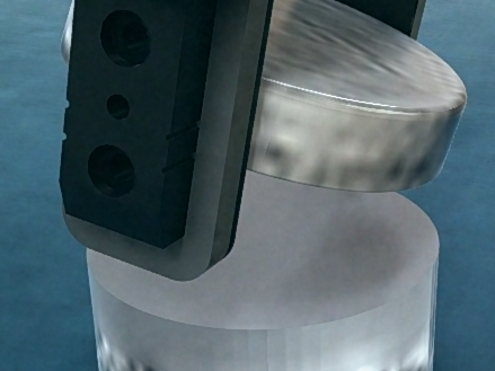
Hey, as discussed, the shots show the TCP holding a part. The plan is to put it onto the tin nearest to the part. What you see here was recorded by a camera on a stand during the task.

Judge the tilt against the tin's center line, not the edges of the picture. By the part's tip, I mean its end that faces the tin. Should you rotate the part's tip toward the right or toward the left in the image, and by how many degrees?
Toward the right, 19°
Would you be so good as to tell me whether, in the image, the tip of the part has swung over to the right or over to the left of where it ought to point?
It has swung 19° over to the left.
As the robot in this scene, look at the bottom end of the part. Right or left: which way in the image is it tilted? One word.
left
